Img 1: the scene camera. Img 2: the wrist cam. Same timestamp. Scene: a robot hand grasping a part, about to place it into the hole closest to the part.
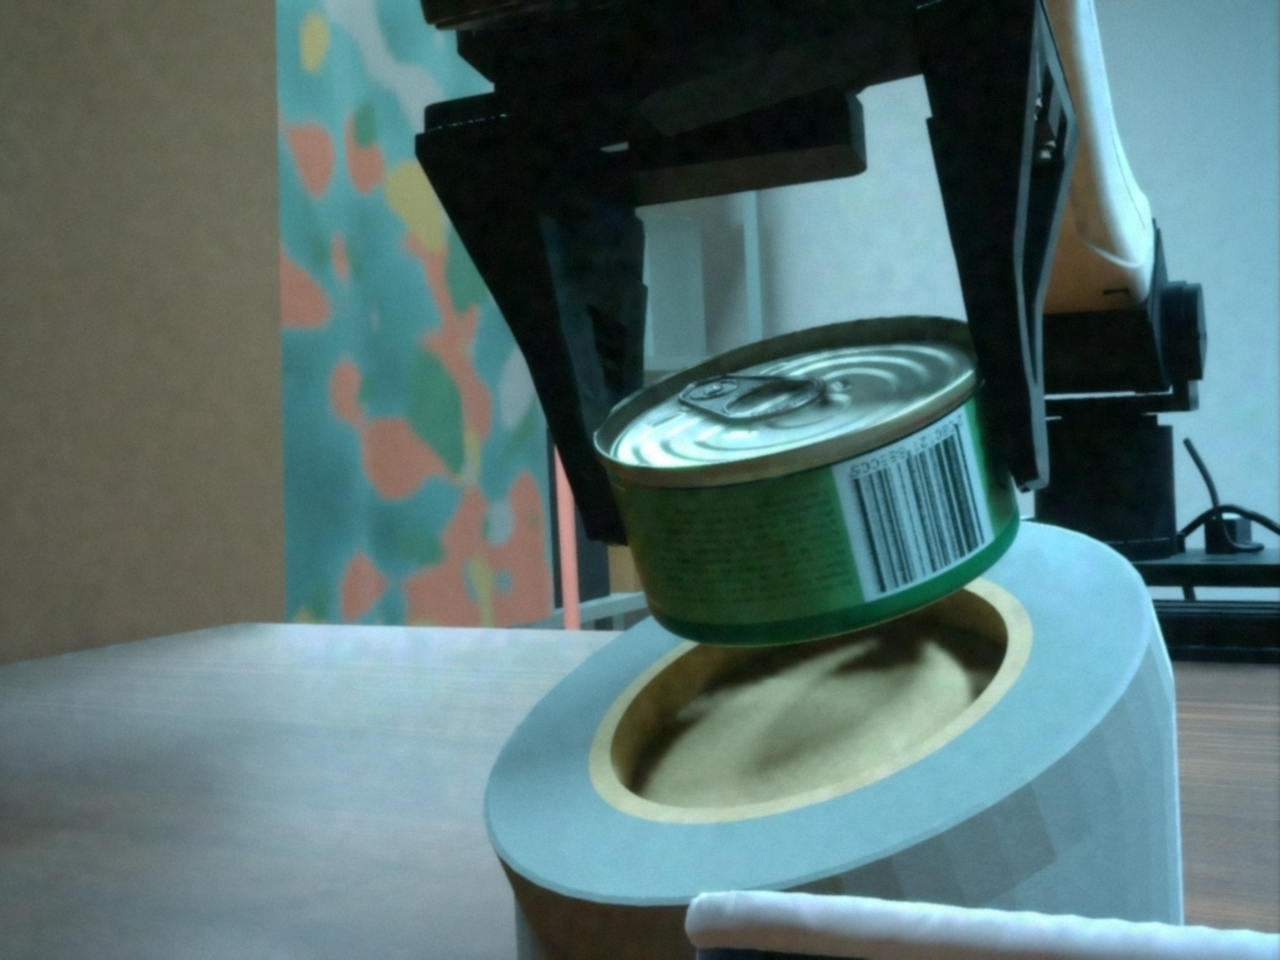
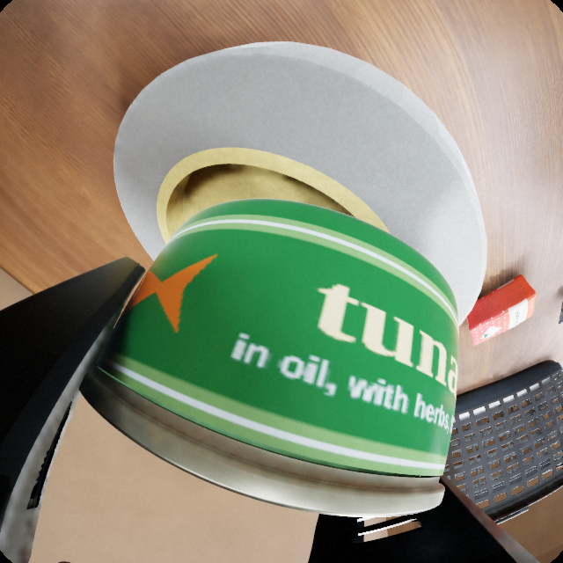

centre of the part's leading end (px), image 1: [831, 561]
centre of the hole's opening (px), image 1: [803, 683]
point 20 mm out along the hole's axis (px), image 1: [768, 591]
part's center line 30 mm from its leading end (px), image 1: [793, 416]
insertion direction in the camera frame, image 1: [0.35, 0.88, 0.31]
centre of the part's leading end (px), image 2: [302, 312]
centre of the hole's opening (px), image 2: [264, 271]
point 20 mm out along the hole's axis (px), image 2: [235, 322]
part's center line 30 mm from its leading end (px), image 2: [263, 430]
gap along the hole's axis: 14.7 mm
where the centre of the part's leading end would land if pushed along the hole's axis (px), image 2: [320, 269]
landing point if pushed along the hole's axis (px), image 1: [855, 627]
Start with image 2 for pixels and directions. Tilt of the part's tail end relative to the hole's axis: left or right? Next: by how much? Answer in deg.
right, 5.1 deg
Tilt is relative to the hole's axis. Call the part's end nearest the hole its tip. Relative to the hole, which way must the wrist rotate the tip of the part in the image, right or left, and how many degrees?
Right, 5.1 degrees
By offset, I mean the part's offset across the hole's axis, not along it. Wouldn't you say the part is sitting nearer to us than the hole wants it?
Yes
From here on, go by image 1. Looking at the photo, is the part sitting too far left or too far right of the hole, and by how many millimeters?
Too far right, 13.0 mm
